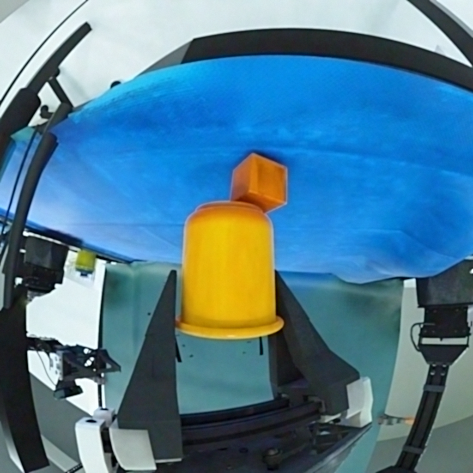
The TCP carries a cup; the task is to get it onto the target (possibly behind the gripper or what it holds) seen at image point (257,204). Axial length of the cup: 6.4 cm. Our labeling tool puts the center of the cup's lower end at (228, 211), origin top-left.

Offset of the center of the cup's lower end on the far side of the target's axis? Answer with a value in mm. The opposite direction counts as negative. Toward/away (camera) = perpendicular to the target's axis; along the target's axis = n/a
-2.1

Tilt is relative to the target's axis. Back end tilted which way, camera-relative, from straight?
Away from the camera.

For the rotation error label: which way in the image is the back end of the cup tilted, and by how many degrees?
Right, 5.0°

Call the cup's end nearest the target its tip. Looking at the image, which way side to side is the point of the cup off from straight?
Left

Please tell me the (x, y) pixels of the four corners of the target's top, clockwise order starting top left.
(228, 205), (249, 190), (287, 203), (263, 215)

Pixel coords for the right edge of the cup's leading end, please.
(262, 211)

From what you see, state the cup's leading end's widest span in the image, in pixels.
67 px

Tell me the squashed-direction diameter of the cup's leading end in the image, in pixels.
19 px

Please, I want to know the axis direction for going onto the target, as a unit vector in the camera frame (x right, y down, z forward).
[0.09, -0.96, 0.25]

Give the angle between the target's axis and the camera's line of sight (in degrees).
67.2°

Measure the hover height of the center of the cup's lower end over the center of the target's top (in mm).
7.0 mm

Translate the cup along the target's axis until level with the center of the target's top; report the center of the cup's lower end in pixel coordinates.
(230, 200)

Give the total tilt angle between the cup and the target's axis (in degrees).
6.7°
